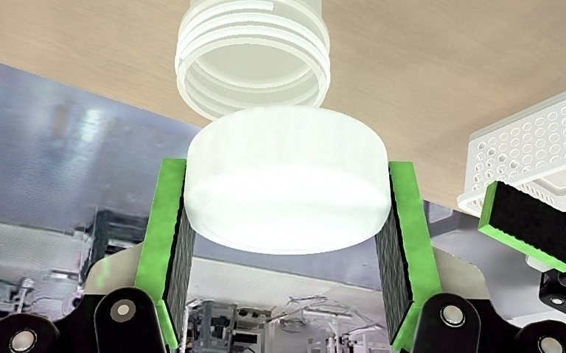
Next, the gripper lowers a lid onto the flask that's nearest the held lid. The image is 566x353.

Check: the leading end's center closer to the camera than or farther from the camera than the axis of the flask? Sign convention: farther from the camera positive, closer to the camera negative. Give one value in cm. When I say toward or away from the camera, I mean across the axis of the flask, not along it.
-0.19
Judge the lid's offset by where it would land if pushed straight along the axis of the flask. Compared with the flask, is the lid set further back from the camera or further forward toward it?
Further forward
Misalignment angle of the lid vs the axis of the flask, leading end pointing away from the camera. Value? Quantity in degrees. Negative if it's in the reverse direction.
1
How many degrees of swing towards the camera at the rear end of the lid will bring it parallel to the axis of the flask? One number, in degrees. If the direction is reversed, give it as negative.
-1
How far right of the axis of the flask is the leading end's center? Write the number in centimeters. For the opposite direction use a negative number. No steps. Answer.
1.12
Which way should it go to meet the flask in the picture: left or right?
Left
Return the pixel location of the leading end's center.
[287, 160]
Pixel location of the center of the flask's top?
[251, 89]
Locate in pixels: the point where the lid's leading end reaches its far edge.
[282, 202]
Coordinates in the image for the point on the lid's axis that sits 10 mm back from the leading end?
[286, 192]
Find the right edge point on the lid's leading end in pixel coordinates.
[384, 163]
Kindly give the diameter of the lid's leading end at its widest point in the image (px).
198
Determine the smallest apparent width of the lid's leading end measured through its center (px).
99
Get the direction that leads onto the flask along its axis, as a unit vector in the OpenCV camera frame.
[0.02, -0.89, 0.45]
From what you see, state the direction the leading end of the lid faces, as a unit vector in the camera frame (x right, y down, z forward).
[0.01, -0.88, 0.47]
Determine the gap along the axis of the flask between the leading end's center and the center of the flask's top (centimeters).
2.54
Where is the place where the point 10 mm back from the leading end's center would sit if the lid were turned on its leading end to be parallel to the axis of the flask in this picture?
[286, 193]
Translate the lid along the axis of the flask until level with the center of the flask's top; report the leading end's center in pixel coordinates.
[288, 86]
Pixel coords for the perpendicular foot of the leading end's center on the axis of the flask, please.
[247, 162]
